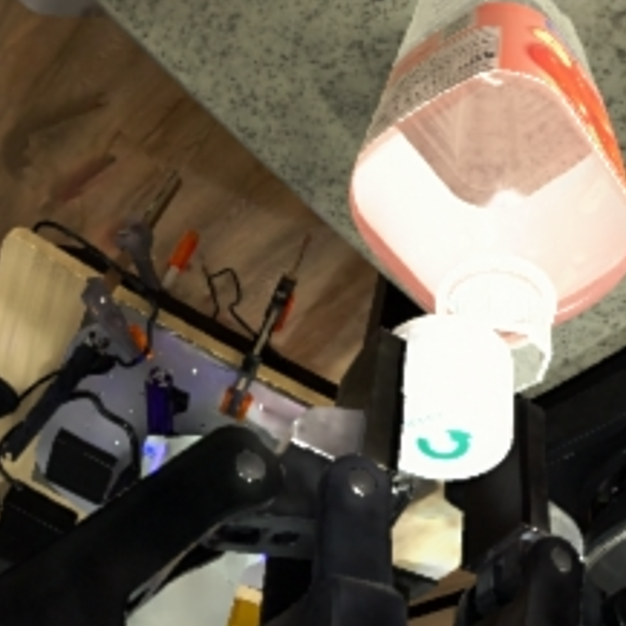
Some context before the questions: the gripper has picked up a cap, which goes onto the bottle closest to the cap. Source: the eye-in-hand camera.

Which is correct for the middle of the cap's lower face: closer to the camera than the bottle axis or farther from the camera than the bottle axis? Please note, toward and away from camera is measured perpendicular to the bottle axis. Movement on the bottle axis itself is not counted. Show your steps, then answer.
Leading end at [446, 364], bottle at [500, 361]
Gap along the axis ≈ 5.7 mm
Pushed straight on, it lands at [447, 348]
Its miss has a component of 10.9 px closer to the camera
Scale that way ≈ 3.04 px/mm
Offset = 10.9 / 3.04 = 3.6 mm
Final answer: Closer
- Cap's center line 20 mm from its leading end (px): [440, 428]
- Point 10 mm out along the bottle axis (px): [500, 390]
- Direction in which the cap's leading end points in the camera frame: [0.10, -0.49, 0.87]
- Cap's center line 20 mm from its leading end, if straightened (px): [440, 429]
